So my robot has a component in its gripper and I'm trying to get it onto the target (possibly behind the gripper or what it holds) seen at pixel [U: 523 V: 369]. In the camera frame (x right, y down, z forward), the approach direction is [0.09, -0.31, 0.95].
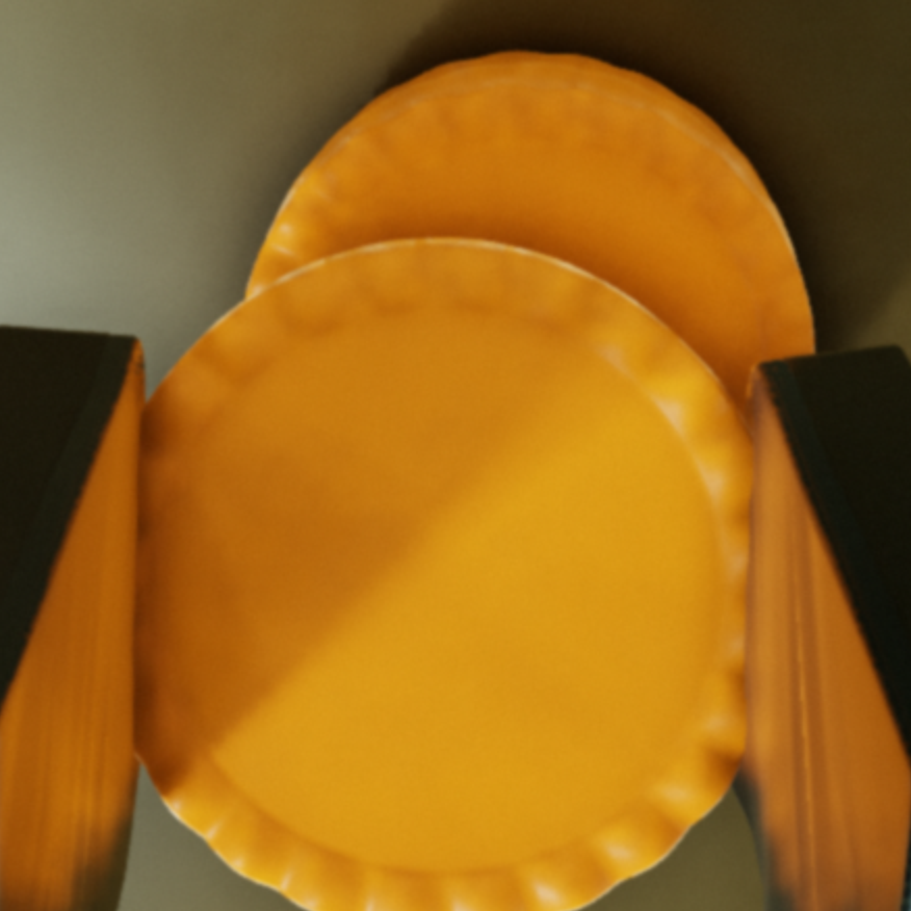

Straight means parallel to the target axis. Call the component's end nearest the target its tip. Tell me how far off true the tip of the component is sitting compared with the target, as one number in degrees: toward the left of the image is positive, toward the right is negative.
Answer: 3°

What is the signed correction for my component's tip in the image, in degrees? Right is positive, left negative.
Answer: 3°

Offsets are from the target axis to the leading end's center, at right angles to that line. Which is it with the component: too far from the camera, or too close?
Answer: Too far from the camera, 3.9 mm.

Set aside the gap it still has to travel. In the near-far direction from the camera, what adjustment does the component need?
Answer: Move it nearer the camera.

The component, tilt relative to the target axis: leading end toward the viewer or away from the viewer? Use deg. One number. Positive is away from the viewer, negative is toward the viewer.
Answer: 15

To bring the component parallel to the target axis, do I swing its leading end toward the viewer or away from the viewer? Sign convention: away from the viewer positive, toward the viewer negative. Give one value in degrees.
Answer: -15

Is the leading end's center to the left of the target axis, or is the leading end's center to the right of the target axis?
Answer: Left

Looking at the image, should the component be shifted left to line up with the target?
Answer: No

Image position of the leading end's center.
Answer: [438, 565]

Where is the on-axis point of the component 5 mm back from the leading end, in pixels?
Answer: [439, 587]

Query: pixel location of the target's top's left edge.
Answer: [235, 339]

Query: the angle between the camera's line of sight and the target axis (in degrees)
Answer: 21 deg

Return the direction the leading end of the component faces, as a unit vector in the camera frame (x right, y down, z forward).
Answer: [0.02, -0.07, 1.00]

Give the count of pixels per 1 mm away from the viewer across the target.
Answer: 16.9

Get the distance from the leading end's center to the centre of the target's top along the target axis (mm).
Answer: 17.5 mm

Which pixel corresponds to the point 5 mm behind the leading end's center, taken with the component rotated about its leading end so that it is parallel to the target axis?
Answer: [431, 613]

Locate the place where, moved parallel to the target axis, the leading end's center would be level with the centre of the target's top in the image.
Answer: [457, 428]

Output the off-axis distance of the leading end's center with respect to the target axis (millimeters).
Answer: 5.1 mm
